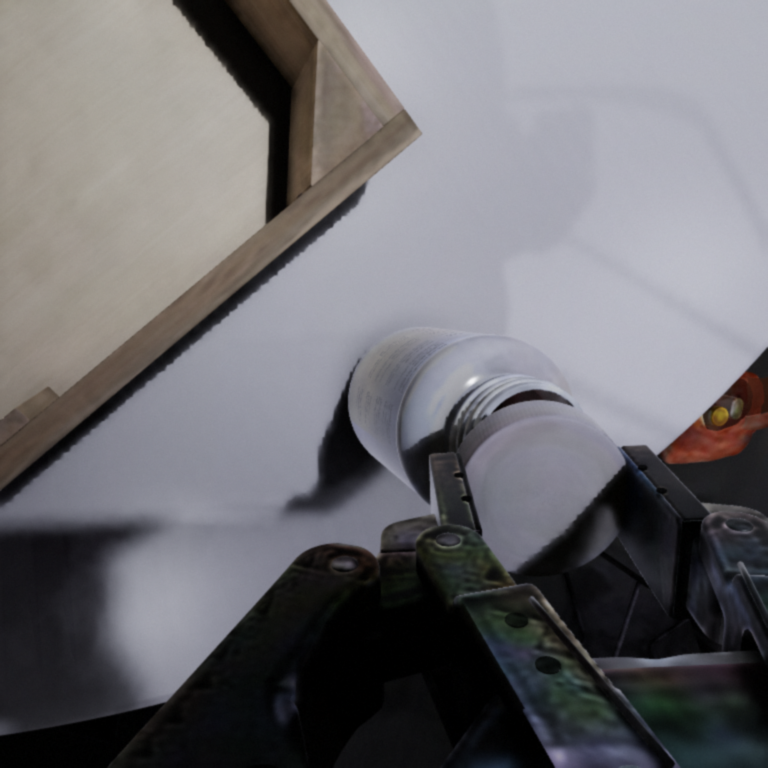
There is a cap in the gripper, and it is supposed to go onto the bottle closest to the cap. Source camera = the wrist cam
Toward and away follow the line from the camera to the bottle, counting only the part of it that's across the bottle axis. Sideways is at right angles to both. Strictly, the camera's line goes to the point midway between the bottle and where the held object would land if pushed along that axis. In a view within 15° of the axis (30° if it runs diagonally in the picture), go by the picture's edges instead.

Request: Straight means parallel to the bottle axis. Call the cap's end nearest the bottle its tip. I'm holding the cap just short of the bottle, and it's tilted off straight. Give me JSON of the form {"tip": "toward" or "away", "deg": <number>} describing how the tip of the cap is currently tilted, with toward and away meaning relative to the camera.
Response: {"tip": "away", "deg": 9}
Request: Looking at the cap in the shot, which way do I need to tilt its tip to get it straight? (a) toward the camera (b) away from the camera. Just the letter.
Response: a
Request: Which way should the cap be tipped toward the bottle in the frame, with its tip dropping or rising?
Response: dropping
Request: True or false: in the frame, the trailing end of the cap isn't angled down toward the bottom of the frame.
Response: False
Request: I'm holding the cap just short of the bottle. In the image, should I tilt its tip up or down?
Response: Down
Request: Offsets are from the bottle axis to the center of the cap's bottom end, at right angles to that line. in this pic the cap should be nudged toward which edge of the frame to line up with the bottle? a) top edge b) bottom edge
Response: a
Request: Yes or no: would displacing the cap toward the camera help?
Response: No
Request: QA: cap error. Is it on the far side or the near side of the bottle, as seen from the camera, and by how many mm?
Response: Near side, 4 mm
